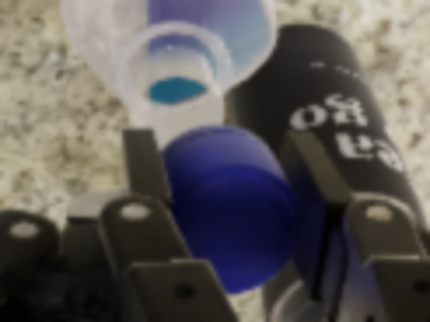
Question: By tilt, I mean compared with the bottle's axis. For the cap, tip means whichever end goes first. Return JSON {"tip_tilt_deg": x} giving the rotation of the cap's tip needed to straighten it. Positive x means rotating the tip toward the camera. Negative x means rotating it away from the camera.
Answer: {"tip_tilt_deg": 13.9}
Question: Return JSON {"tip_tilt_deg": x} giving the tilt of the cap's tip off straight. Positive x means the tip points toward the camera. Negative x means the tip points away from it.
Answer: {"tip_tilt_deg": -13.9}
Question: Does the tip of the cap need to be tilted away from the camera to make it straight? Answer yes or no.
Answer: no
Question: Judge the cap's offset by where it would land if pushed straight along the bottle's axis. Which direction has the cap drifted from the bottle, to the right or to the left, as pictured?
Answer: It has drifted to the right.
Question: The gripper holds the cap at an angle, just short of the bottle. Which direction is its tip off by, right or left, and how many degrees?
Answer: Left, 6.5 degrees
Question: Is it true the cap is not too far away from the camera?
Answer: Yes
